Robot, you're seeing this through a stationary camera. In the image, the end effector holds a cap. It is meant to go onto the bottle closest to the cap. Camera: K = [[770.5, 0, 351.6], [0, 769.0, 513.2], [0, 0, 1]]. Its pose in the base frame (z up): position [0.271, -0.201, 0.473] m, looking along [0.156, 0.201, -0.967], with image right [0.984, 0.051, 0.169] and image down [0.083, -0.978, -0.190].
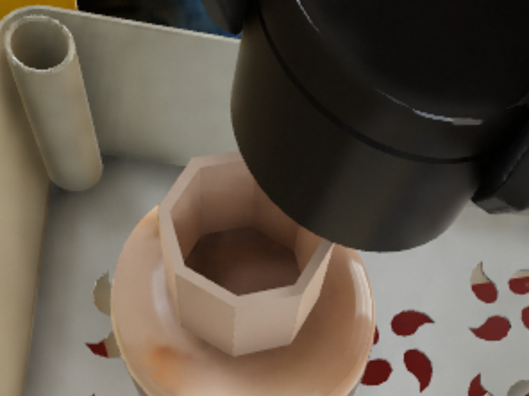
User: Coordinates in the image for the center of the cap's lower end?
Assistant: (358, 132)

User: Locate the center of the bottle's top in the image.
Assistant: (247, 225)

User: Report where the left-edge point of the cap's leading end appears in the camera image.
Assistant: (231, 85)

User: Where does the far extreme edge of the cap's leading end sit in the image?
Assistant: (373, 27)

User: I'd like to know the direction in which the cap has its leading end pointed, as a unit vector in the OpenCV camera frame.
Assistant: [-0.33, 0.19, 0.92]

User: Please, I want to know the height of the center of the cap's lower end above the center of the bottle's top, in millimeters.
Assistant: 18.9 mm

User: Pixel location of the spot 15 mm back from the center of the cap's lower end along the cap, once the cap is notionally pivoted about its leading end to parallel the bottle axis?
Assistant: (390, 11)

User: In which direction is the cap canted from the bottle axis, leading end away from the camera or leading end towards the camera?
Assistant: towards

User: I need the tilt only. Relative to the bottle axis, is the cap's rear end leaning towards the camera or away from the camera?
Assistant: away

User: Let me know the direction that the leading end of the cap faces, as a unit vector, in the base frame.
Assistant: [-0.17, -0.02, -0.99]

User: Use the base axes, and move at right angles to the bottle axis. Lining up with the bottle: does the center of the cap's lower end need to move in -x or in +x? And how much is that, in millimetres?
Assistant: -x, 10.5 mm

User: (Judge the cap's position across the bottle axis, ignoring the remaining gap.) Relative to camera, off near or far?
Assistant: Far

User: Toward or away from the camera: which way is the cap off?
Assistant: Away from the camera

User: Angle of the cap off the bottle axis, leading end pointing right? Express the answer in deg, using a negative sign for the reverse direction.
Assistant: -9.6

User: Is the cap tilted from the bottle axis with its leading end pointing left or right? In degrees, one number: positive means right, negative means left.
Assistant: -9.6

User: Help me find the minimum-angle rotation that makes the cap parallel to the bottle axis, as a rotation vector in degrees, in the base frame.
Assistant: [1, -10, 0]
